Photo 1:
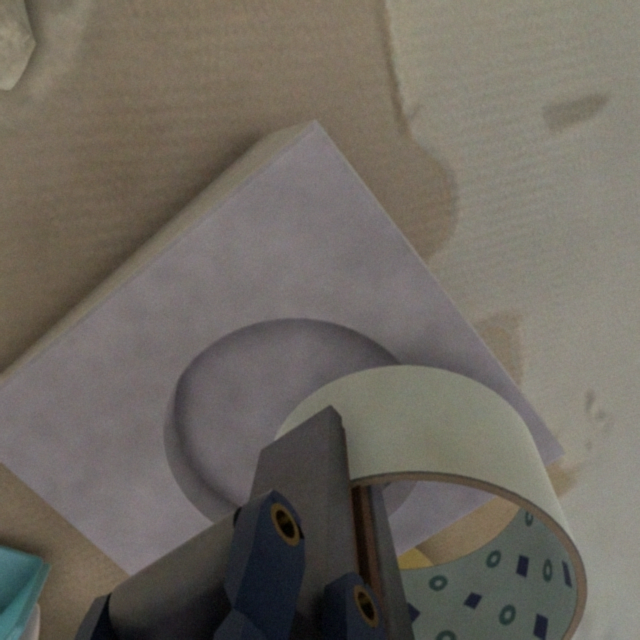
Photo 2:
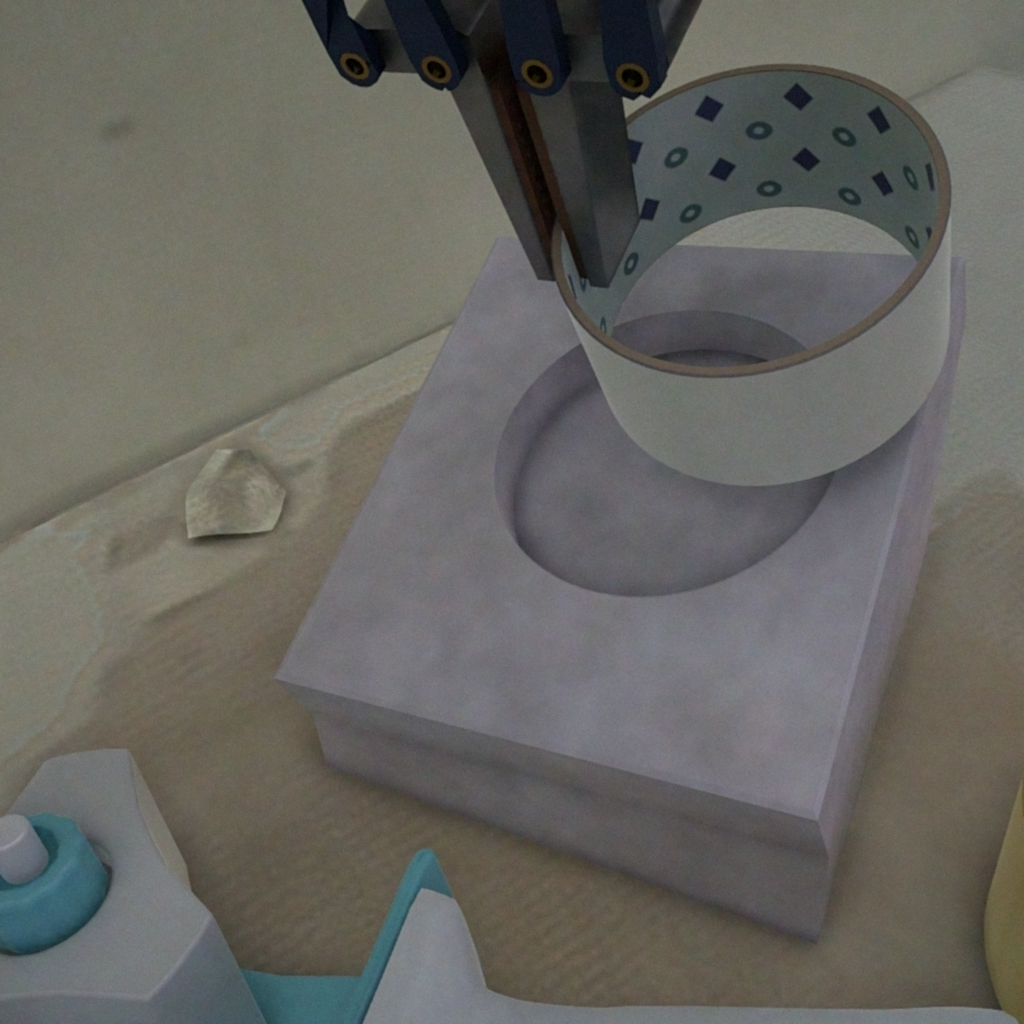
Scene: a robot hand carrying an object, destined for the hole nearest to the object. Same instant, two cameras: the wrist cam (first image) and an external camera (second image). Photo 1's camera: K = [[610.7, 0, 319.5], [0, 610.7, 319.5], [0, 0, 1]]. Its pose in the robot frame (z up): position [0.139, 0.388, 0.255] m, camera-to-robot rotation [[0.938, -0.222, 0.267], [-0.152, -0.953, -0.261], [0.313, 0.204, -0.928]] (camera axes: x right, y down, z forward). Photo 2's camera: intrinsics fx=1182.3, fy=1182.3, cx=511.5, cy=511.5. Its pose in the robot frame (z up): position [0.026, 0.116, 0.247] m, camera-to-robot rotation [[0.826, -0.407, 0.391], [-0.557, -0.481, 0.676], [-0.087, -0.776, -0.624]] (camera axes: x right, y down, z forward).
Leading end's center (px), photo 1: (400, 479)
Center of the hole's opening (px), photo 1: (296, 442)
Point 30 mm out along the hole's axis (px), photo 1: (291, 499)
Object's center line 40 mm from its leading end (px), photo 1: (410, 589)
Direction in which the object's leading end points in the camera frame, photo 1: [0.06, -0.44, 0.89]
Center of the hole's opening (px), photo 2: (660, 442)
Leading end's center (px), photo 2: (767, 334)
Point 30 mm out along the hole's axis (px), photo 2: (632, 363)
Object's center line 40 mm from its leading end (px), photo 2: (743, 223)
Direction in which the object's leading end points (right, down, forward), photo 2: [0.30, 0.45, 0.84]
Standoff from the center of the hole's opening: 16 mm
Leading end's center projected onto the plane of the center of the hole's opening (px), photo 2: (776, 377)
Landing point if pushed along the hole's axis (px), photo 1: (395, 450)
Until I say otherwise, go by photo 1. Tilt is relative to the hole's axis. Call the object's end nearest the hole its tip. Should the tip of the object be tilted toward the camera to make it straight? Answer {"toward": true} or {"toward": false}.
{"toward": false}
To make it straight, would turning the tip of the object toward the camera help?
No
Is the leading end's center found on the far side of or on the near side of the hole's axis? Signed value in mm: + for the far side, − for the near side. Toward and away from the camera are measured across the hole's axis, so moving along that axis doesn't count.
5
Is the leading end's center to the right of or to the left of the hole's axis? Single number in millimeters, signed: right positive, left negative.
32
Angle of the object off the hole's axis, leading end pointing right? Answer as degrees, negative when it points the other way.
3
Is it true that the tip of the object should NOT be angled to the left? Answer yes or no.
no
